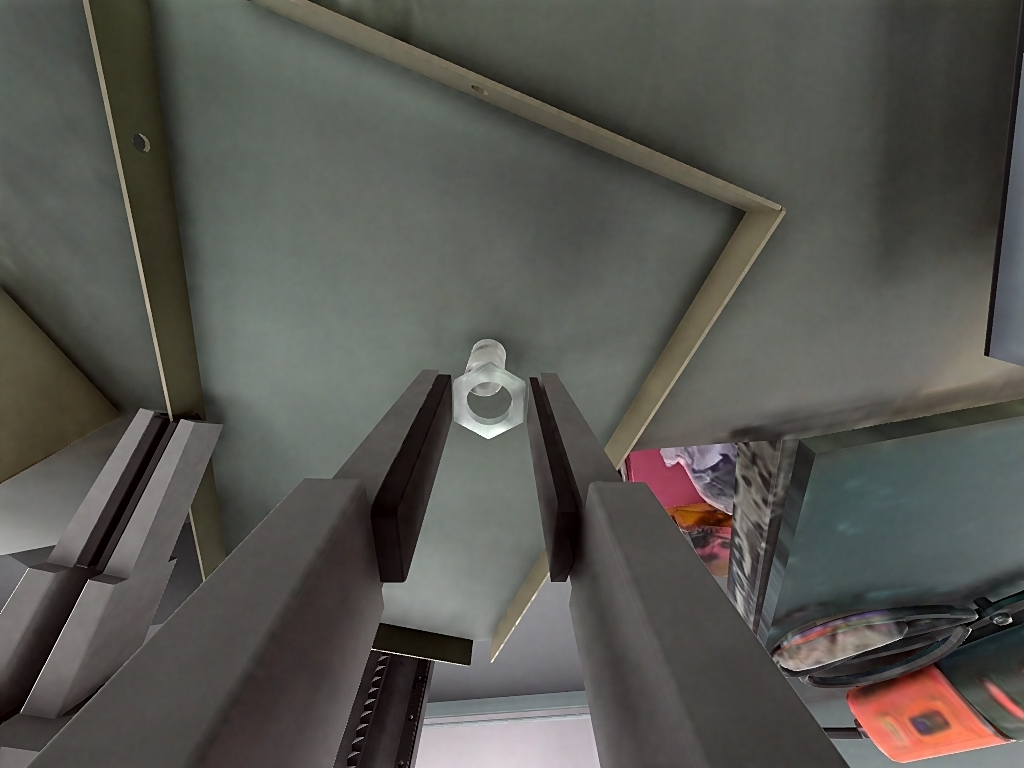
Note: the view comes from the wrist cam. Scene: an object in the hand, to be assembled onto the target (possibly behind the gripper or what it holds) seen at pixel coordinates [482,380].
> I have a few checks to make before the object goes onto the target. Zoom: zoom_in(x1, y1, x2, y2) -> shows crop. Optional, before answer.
zoom_in(430, 350, 550, 470)
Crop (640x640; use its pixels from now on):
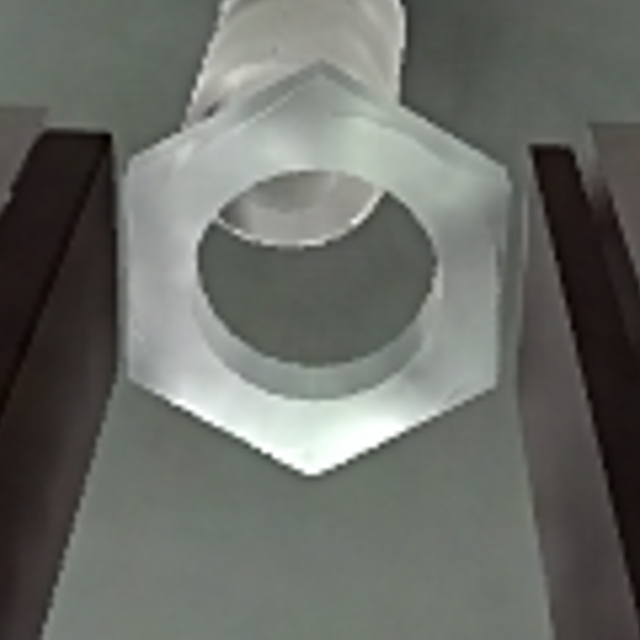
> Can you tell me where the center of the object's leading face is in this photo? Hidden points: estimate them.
(317, 258)
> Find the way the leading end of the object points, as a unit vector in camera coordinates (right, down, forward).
[-0.05, -0.34, 0.94]
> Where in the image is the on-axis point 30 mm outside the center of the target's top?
(194, 552)
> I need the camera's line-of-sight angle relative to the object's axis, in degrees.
22 deg
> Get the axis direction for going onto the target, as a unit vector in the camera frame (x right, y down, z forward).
[0.03, -0.48, 0.88]
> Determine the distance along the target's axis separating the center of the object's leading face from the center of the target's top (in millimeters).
9 mm
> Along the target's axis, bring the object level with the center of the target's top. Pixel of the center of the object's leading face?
(332, 168)
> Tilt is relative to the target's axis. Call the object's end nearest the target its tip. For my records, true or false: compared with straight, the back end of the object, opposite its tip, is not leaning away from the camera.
True
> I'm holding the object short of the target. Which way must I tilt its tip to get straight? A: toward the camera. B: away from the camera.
A
